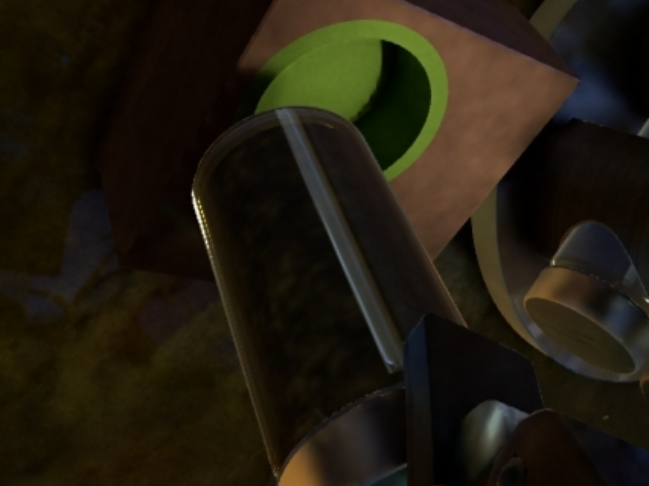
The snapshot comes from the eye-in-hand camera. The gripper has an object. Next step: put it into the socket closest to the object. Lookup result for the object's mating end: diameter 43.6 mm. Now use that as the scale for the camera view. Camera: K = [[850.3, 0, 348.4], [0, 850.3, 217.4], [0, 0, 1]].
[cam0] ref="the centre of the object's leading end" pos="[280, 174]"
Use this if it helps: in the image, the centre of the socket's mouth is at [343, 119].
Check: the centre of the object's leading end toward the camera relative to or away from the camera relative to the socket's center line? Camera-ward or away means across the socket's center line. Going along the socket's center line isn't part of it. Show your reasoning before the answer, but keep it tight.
Leading end at [280, 174], socket at [343, 119]
Gap along the axis ≈ 17.7 mm
Pushed straight in, it lands at [261, 129]
Its miss has a component of 27.3 px toward the camera
Scale that way ≈ 2.92 px/mm
Offset = 27.3 / 2.92 = 9.3 mm
Answer: Toward
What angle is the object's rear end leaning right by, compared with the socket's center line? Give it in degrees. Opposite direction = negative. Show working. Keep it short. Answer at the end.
Leading end at [280, 174]
50 mm back along its center line: [346, 332]
If it were straight, that would be at [348, 334]
The difference has a component of 0.9 px left
At about 4.98 px/mm, that's 0.9 / 4.98 = 0.2 mm
Its rear end leans asin(0.2 / 50) = 0° that way
Answer: 0
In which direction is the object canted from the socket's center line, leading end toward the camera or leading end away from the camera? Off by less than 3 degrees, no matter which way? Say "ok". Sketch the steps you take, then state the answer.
If it were straight, the object would be seen about 44° from end-on
It's seen about 43° from end-on
Its rear end leans 44 - 43 = 1° toward the camera, so its leading end points away from the camera
Answer: ok
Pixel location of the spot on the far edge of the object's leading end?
[309, 227]
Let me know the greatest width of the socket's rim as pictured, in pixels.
190 px
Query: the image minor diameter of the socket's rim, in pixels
140 px
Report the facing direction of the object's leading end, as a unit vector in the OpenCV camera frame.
[-0.32, -0.67, 0.67]
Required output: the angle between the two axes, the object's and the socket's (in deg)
1 degree
